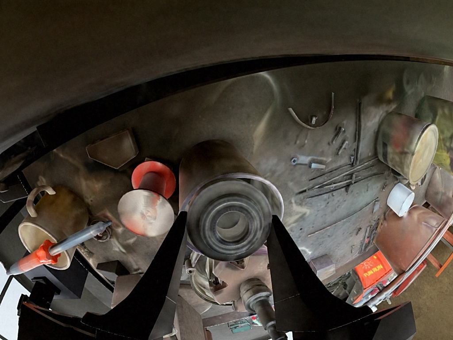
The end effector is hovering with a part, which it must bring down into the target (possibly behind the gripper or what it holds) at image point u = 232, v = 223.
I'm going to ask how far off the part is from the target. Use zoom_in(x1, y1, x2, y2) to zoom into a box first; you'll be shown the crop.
zoom_in(90, 60, 340, 310)
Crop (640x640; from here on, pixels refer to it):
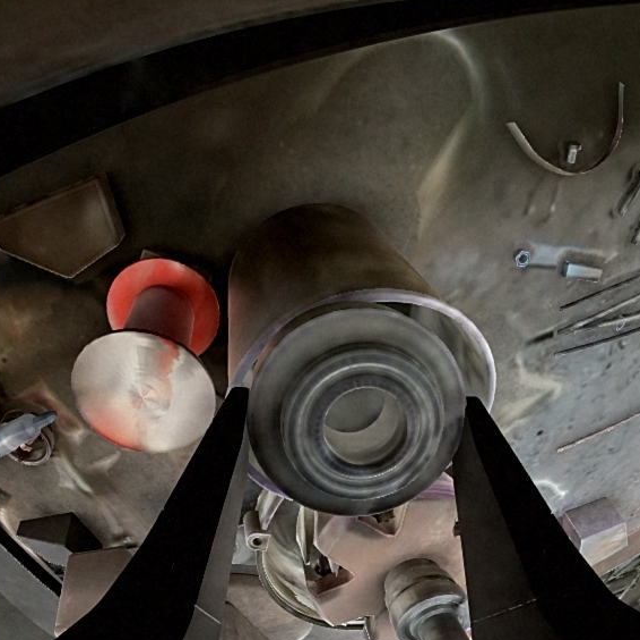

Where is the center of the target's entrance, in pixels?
(365, 417)

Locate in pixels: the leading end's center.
(350, 399)

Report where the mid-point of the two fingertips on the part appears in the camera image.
(347, 404)

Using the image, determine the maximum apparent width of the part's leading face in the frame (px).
199

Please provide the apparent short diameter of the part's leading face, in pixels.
186

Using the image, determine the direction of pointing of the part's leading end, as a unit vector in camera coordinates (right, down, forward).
[-0.14, -0.05, 0.99]

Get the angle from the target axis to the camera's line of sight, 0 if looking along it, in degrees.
43

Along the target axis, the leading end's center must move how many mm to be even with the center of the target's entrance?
20.0 mm

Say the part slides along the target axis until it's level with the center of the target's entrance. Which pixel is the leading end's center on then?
(335, 355)

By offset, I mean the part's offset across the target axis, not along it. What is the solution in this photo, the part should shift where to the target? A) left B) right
B

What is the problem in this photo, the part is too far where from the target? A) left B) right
A

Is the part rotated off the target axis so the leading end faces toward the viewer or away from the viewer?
away

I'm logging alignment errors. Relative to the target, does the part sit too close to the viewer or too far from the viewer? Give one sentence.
It sits too close to the viewer.

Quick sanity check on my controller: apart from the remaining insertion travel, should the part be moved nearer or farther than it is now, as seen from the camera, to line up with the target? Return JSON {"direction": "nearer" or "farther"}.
{"direction": "farther"}
